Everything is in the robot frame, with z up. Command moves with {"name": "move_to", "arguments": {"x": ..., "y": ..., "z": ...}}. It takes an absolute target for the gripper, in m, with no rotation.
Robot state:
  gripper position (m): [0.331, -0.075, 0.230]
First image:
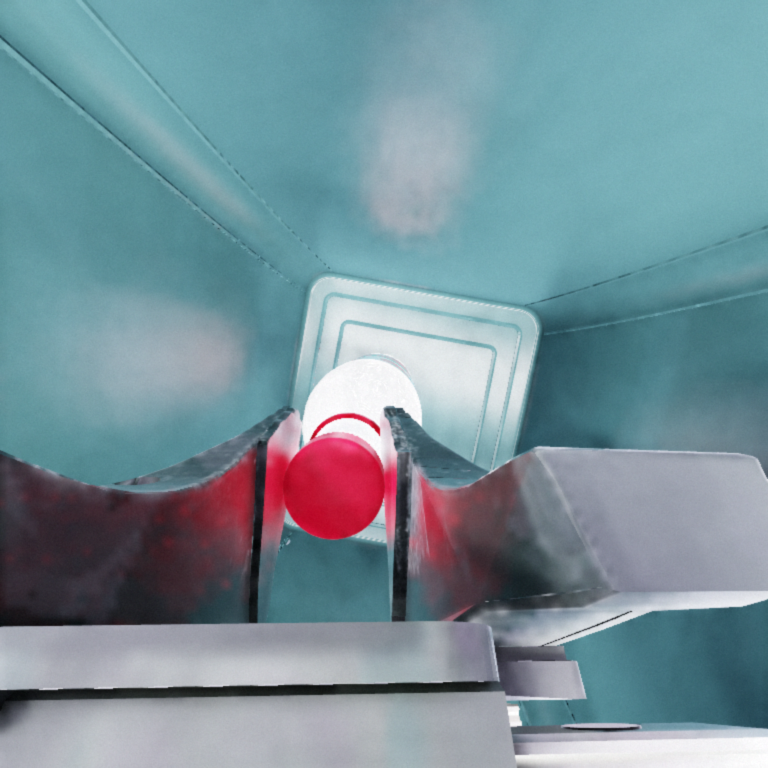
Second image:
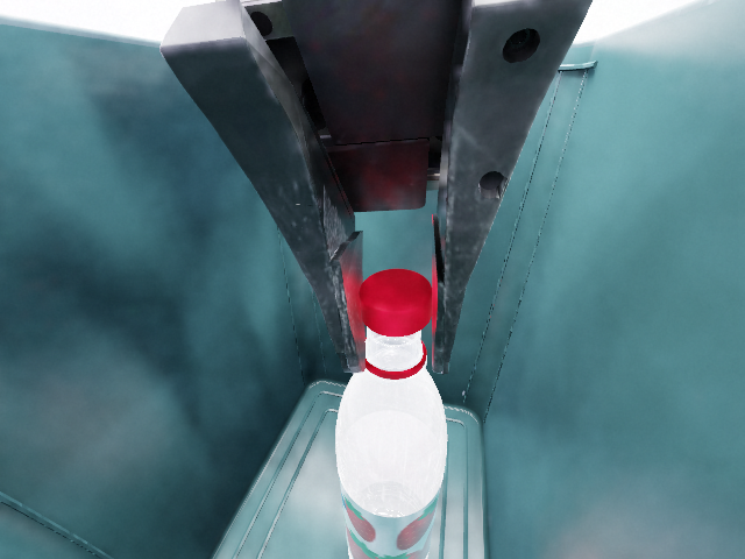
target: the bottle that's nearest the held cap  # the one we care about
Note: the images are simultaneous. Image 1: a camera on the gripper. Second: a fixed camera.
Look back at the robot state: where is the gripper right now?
[0.331, -0.075, 0.230]
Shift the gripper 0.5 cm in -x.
{"name": "move_to", "arguments": {"x": 0.326, "y": -0.075, "z": 0.230}}
